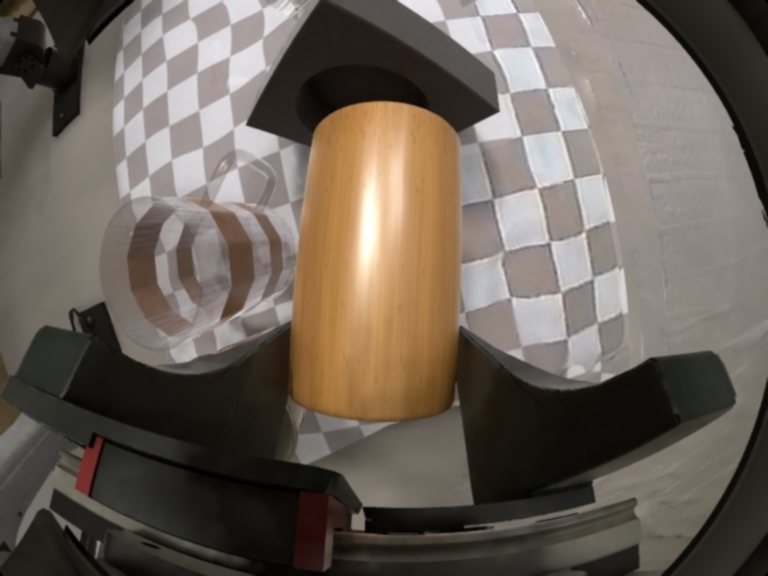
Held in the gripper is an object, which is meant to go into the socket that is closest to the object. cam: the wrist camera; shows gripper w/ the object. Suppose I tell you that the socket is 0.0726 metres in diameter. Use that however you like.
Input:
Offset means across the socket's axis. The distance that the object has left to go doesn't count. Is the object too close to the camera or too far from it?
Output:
Too close
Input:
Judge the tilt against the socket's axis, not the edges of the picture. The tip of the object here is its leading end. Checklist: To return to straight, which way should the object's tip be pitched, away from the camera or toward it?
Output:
The tip should be pitched 4° away from the camera.
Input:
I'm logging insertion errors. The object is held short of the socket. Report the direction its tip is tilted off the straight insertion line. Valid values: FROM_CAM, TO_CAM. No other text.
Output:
TO_CAM
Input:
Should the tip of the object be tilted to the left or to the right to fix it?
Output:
The tip should be tilted to the right.
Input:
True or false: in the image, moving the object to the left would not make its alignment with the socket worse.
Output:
True
